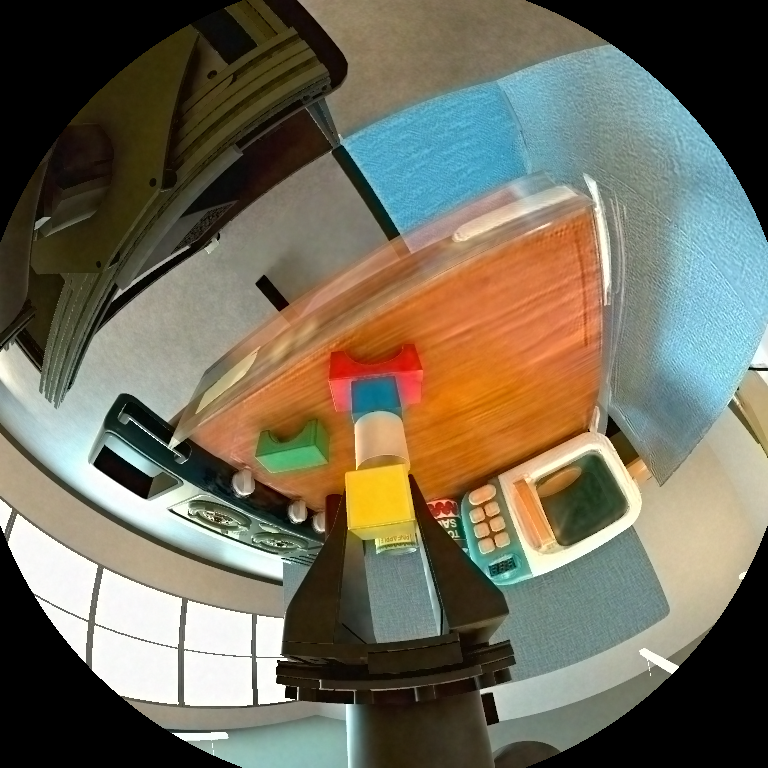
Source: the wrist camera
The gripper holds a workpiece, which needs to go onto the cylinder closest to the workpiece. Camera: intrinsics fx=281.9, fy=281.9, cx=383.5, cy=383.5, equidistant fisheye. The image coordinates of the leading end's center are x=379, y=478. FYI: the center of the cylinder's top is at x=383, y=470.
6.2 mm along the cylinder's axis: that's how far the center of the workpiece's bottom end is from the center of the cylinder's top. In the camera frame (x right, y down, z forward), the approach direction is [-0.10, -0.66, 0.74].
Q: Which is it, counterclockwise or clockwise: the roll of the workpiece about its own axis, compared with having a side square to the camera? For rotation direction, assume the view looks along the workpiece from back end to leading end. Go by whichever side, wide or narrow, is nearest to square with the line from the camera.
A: Counterclockwise
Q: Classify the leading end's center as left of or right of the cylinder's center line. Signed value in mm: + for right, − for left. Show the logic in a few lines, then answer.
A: Leading end at x=379, y=478, cylinder at x=383, y=470
Gap along the axis ≈ 6.2 mm
Pushed straight on, it lands at x=378, y=468
Its miss has a component of 4.6 px left
Scale that way ≈ 1.92 px/mm
Offset = 4.6 / 1.92 = 2.4 mm
Answer: -2.4
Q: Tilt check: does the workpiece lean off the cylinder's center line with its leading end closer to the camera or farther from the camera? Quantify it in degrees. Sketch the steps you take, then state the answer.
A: Leading end at x=379, y=478
20 mm back along its center line: x=384, y=515
If it were straight, that would be at x=383, y=514
The difference has a component of 1.8 px farther from the camera
At about 0.76 px/mm, that's 1.8 / 0.76 = 2.4 mm
Its back end leans asin(2.4 / 20) = 7° that way, so its leading end points closer to the camera
Answer: Closer, 7 degrees
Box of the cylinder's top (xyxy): [356, 455, 410, 483]
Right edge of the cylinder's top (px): x=410, y=467
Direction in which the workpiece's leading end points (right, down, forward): [-0.12, -0.74, 0.66]
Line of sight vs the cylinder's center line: 59 degrees
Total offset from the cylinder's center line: 3.5 mm
